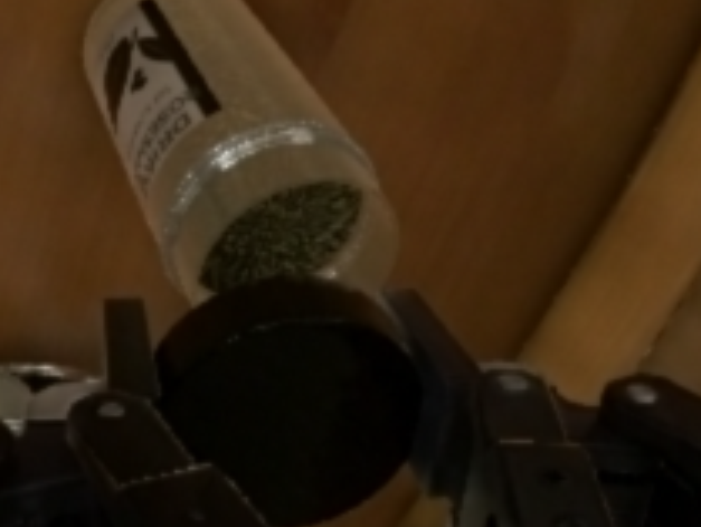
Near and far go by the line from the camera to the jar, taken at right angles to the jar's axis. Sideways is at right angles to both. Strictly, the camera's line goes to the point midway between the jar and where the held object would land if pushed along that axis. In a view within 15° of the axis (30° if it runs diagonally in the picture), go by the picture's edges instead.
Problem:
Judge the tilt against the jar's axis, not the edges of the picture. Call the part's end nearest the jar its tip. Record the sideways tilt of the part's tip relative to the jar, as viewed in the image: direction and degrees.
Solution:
Right, 4°
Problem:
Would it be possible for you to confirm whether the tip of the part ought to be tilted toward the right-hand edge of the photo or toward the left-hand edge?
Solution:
It ought to be tilted toward the left-hand edge.
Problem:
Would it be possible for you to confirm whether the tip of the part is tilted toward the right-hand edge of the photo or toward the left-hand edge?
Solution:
It is tilted toward the right-hand edge.
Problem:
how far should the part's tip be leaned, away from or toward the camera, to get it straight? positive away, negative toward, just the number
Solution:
-12°
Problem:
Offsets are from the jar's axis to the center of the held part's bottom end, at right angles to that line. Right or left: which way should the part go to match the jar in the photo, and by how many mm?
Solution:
Right, 12.8 mm
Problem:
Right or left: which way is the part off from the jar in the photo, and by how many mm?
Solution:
Left, 12.8 mm
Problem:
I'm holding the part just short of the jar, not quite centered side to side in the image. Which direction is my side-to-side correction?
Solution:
Rightward.
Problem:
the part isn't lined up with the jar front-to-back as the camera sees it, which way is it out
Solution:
back, away from the camera
